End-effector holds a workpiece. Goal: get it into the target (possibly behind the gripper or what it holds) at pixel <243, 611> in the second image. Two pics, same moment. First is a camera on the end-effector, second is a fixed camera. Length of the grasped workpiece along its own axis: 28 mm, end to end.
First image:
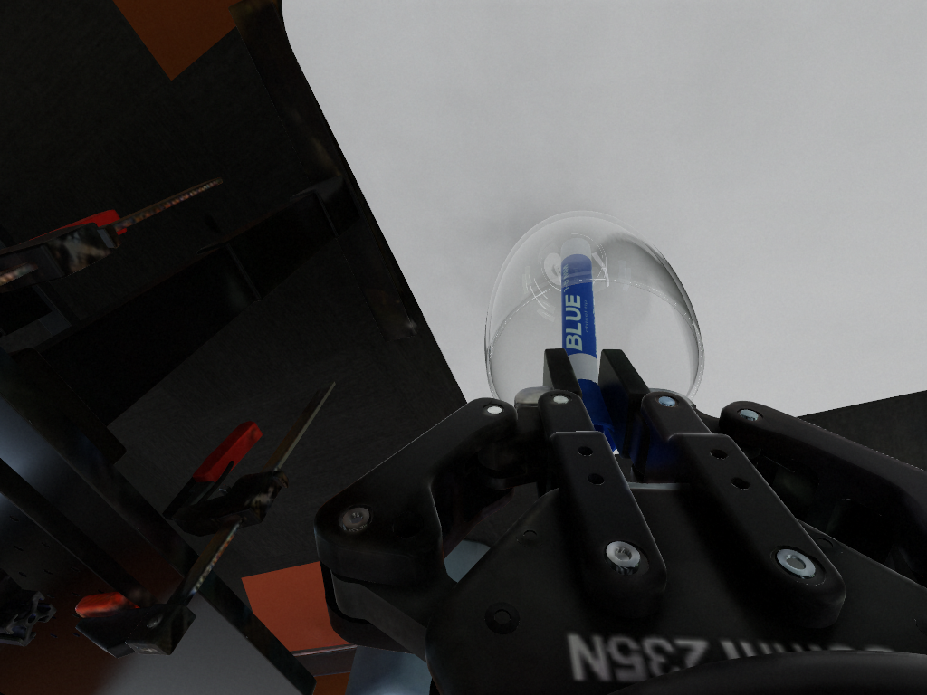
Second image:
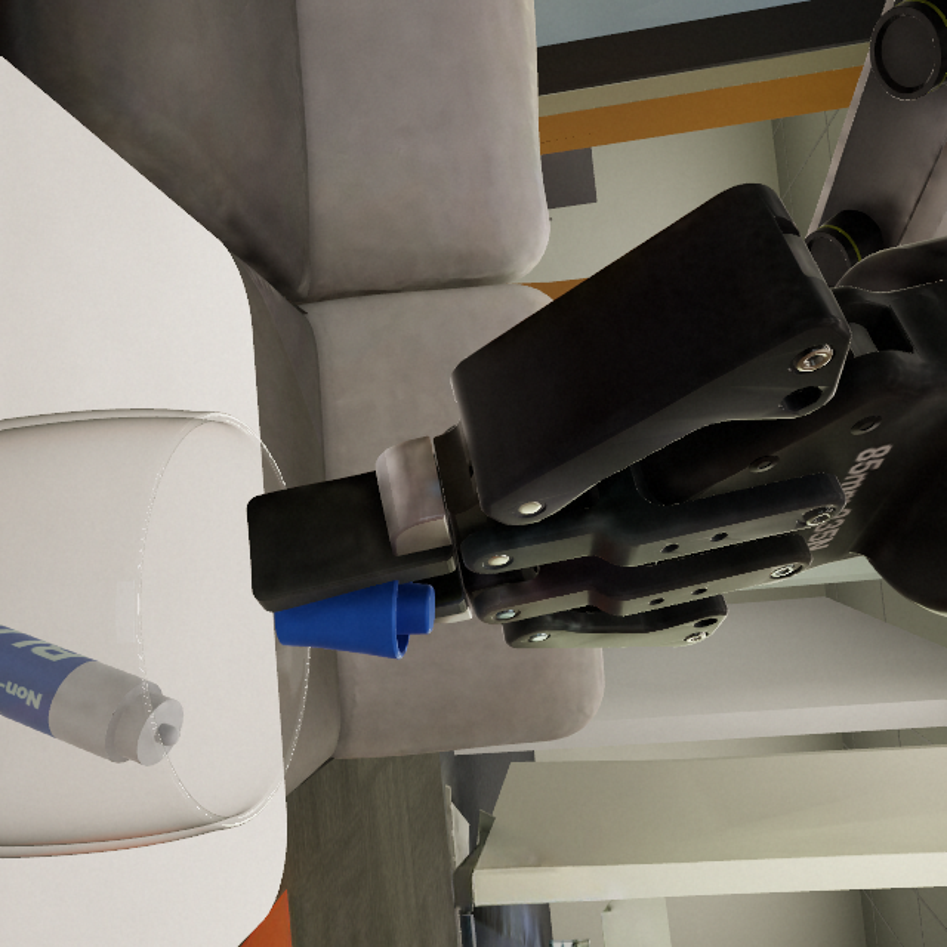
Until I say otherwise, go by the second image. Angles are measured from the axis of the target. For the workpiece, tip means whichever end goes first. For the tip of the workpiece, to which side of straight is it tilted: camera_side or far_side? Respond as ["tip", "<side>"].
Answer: ["tip", "camera_side"]

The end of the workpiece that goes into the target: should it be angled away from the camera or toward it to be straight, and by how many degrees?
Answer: Away from the camera, 3°

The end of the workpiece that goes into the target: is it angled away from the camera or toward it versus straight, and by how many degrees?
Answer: Toward the camera, 3°

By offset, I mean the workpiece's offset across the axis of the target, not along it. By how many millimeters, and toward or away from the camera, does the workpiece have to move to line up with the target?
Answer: 5.2 mm away from the camera.

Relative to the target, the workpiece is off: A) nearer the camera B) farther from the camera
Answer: A

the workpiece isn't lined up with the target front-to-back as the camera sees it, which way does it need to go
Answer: back, away from the camera

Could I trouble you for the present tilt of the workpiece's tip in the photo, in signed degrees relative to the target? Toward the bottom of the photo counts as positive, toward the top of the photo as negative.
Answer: -6°

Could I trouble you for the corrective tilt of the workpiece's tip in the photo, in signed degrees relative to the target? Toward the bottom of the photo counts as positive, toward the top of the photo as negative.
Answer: +6°

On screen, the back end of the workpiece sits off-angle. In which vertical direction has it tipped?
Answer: Down
